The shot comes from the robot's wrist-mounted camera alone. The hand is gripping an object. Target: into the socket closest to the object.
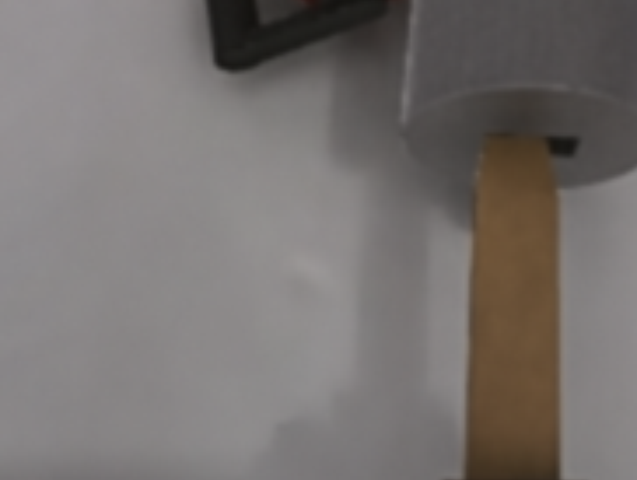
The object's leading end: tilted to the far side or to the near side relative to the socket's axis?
near side

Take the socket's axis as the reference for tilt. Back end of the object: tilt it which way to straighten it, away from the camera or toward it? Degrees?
Toward the camera, 5°

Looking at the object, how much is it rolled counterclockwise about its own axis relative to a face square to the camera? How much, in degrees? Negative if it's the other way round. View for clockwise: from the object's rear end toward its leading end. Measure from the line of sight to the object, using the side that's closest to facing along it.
-7

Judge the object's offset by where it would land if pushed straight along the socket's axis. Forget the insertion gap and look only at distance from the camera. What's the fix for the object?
Move it away from the camera.

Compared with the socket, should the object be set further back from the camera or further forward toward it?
Further back

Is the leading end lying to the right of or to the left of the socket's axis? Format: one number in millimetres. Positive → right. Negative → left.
-2.2

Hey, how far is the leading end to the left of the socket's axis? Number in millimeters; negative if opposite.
2.2

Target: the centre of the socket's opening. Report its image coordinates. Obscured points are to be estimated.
[530, 145]

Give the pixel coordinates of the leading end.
[515, 137]

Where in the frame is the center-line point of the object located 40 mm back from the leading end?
[512, 434]

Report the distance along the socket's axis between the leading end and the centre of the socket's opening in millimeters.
2.2 mm

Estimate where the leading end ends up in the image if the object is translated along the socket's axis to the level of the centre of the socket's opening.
[516, 123]
